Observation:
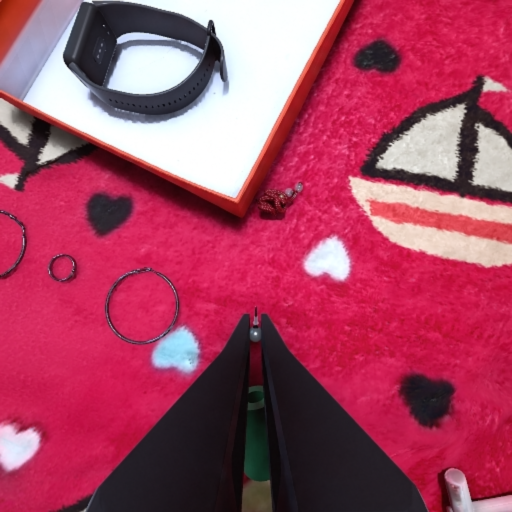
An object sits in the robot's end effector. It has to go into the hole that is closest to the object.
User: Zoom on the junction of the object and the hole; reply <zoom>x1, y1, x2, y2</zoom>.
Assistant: <zoom>210, 300, 350, 440</zoom>
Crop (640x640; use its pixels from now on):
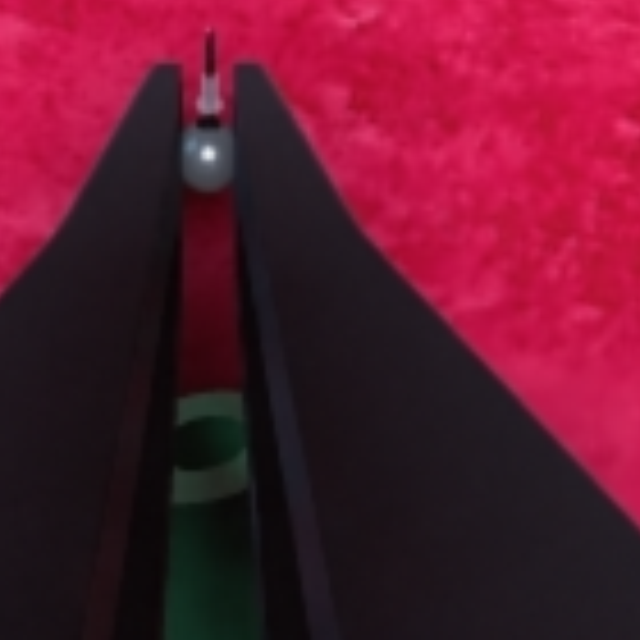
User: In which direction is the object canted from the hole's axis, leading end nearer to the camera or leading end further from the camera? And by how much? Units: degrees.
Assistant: further, 14°
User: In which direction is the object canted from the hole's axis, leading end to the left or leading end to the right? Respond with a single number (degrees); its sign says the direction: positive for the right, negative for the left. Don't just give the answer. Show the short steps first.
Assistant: Leading end at [207, 187]
10 mm back along its center line: [209, 101]
If it were straight, that would be at [194, 94]
The difference has a component of 13.3 px to the right
At about 9.17 px/mm, that's 13.3 / 9.17 = 1.5 mm
Its tail end leans asin(1.5 / 10) = 9° that way, so its leading end points to the left
Answer: -9
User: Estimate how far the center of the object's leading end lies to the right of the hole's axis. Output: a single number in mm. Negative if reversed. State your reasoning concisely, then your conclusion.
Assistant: Leading end at [207, 187], hole at [204, 442]
Gap along the axis ≈ 25.8 mm
Pushed straight in, it lands at [242, 432]
Its miss has a component of 38.7 px to the right
Scale that way ≈ 9.4 px/mm
Offset = 38.7 / 9.4 = 4.1 mm
Answer: 4.1
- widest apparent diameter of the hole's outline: 92 px
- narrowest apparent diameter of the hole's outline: 52 px
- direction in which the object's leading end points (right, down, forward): [-0.02, 0.99, 0.15]
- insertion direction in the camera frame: [0.14, 0.99, -0.09]
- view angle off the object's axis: 59°
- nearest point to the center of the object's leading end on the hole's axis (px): [170, 194]
